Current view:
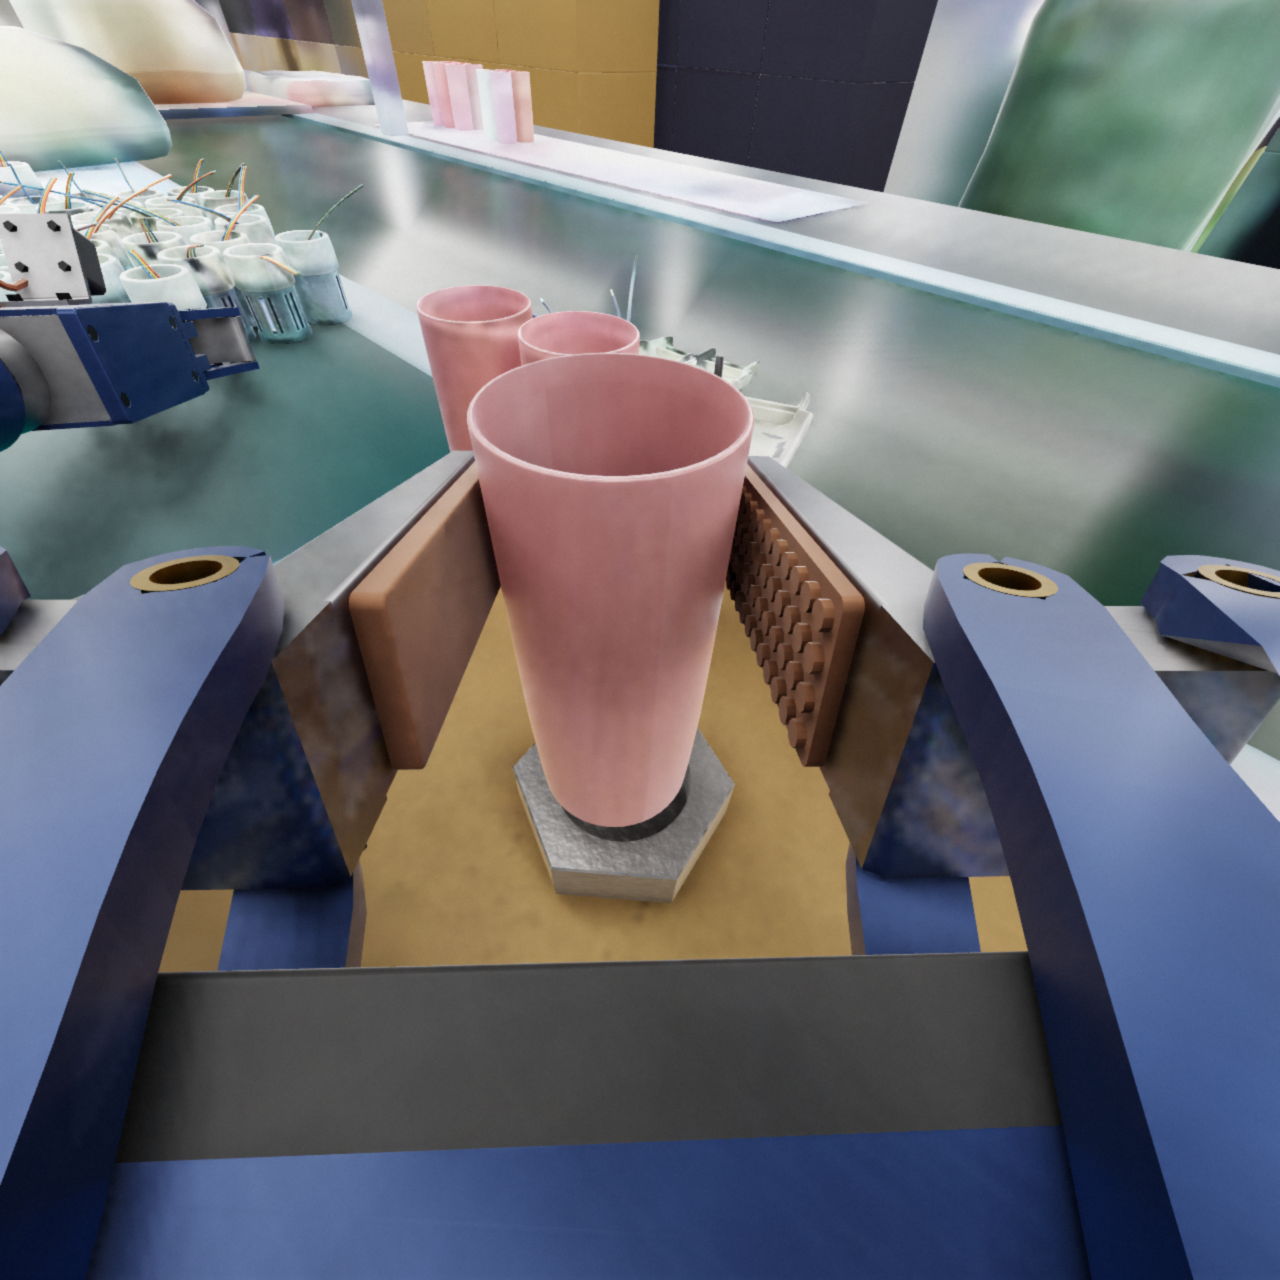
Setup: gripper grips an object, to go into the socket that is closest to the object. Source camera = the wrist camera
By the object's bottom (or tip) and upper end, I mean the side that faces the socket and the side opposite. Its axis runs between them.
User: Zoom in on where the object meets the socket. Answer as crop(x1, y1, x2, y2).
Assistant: crop(240, 210, 950, 920)
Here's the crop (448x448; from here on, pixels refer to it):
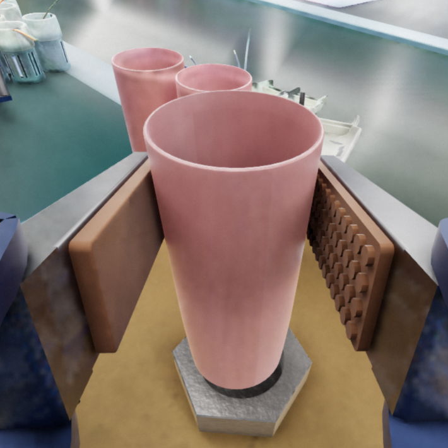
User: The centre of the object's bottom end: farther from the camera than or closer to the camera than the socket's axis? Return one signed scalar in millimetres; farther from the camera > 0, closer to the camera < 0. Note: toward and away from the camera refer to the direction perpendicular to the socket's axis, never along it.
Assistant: -3.6
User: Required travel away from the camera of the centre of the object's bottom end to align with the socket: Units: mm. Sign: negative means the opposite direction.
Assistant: 3.6
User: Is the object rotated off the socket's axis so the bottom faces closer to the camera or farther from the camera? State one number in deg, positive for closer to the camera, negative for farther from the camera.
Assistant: 1
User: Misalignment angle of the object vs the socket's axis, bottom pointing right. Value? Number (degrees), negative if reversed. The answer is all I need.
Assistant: 1
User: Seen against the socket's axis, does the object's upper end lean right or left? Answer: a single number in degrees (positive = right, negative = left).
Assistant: -1
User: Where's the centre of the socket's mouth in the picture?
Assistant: (241, 356)
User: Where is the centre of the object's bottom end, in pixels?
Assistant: (237, 348)
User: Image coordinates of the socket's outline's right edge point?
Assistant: (284, 356)
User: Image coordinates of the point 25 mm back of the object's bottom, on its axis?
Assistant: (236, 310)
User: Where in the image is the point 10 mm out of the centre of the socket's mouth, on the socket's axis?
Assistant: (242, 344)
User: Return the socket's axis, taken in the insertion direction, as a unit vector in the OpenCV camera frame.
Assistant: [-0.04, 0.67, 0.74]
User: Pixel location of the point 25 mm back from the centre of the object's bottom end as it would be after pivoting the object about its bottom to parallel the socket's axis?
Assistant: (237, 312)
